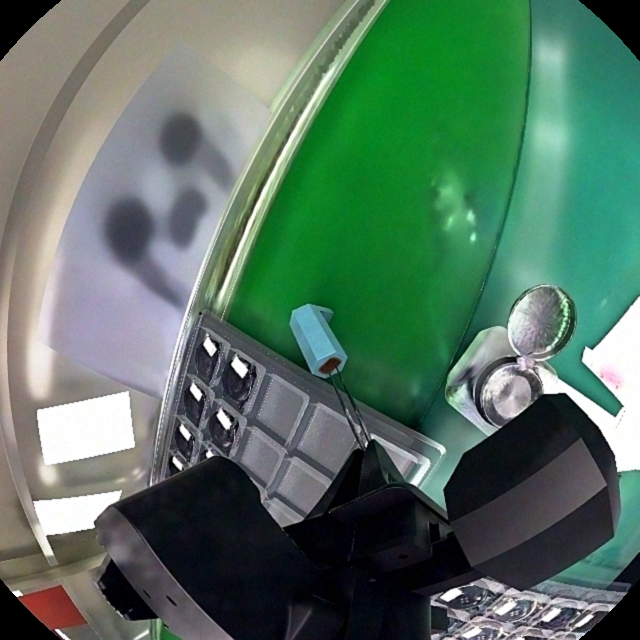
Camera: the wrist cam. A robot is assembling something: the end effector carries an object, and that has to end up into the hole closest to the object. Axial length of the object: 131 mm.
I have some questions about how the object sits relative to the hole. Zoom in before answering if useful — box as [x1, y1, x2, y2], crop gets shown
[270, 300, 370, 400]
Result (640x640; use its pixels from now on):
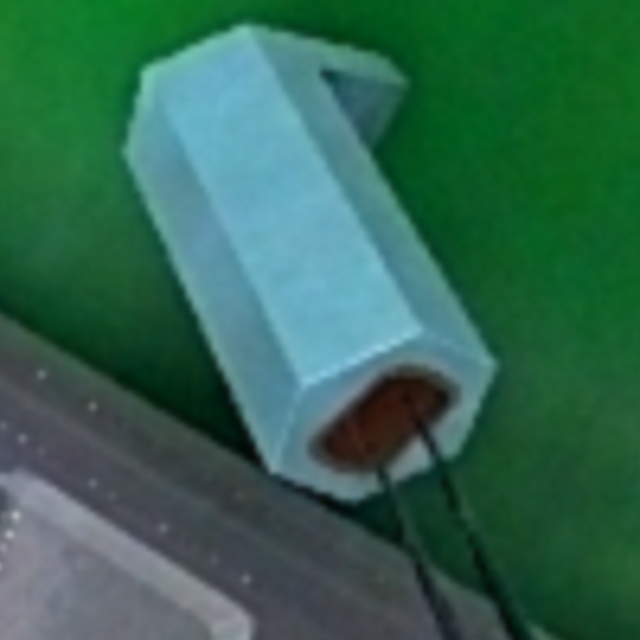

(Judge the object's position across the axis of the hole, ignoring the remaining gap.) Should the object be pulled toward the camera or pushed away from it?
pushed

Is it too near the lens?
Yes

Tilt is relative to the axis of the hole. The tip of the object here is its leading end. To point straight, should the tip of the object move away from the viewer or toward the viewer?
away

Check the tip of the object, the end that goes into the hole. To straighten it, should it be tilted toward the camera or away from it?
Away from it

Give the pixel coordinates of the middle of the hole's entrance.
(385, 422)

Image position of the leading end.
(383, 407)

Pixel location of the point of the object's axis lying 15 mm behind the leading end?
(434, 519)

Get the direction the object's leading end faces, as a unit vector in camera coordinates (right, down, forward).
[-0.33, -0.69, 0.65]

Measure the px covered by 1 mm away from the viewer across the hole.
5.3

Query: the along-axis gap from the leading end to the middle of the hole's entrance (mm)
1

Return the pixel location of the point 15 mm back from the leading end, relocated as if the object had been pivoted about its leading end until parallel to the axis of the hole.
(438, 511)

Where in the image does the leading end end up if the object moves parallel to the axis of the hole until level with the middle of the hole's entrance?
(379, 400)

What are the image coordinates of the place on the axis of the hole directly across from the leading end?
(389, 429)

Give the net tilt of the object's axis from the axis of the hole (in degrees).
6
